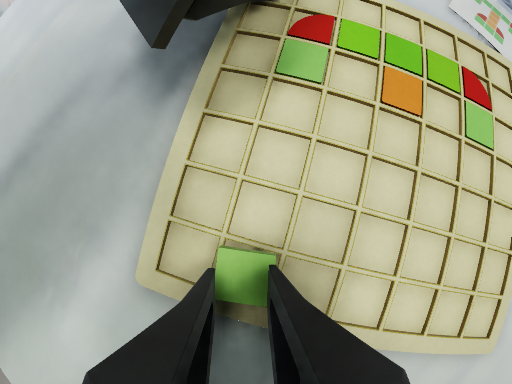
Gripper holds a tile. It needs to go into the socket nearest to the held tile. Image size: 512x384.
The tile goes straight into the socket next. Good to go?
No. Tilt the tile's rear end 2.8° to the left and 11.7° toward the top of the picture, pivoting on its leading end. Turn it 6.8° clockwise, as seen from its rear end. Then push it straight in.
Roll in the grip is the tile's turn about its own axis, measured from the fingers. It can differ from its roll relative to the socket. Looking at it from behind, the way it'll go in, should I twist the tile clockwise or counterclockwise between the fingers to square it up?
counterclockwise
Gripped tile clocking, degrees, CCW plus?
-6.8°
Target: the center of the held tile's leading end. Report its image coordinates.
(243, 275)
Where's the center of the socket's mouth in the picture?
(245, 273)
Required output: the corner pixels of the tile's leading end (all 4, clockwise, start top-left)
(219, 244), (276, 253), (267, 303), (213, 295)
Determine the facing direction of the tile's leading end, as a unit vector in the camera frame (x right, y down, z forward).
[0.01, -0.07, 1.00]
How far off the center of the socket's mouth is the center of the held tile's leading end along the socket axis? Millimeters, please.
Unclear when looking along the axis: probably 3 to 16 mm. A side view would settle it.
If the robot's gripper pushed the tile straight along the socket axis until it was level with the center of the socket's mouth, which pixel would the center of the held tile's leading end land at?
(244, 273)
